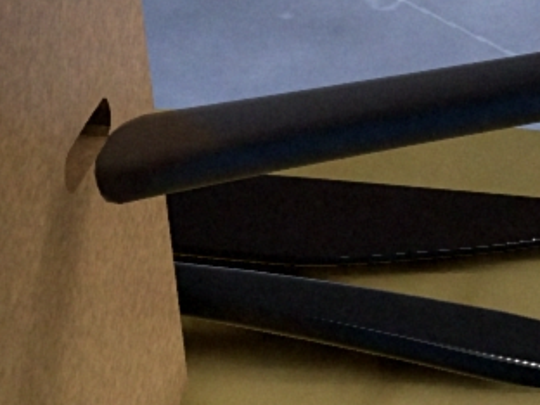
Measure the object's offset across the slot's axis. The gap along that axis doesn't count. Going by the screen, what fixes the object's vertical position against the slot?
Bring it higher
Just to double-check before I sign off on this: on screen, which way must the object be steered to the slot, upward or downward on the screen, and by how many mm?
Upward, 1.6 mm
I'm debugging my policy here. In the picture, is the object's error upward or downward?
Downward
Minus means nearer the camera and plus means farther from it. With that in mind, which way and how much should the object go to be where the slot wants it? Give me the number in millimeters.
+4.8 mm
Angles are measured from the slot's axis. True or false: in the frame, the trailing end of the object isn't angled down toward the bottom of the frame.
True
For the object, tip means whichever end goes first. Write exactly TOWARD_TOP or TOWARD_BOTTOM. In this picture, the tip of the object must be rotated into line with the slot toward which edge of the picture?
TOWARD_TOP
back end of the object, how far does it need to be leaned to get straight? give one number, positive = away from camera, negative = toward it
+7°
